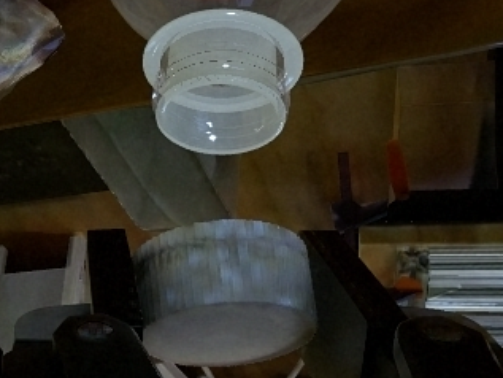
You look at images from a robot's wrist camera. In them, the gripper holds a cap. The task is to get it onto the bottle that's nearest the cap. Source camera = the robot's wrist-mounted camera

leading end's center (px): (216, 259)
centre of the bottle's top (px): (219, 120)
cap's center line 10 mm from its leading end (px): (223, 312)
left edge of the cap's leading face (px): (129, 266)
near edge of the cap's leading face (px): (218, 217)
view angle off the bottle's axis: 54 degrees

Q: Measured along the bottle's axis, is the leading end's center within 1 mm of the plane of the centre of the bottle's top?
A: no
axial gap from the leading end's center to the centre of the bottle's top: 33.0 mm
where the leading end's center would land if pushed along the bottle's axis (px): (221, 107)

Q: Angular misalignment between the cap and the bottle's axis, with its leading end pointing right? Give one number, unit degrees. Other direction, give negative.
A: -9

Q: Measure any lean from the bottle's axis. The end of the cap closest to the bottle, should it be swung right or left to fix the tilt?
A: It should be swung right.

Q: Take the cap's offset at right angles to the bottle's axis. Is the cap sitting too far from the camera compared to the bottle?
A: No

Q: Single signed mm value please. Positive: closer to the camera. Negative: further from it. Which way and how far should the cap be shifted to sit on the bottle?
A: -4.0
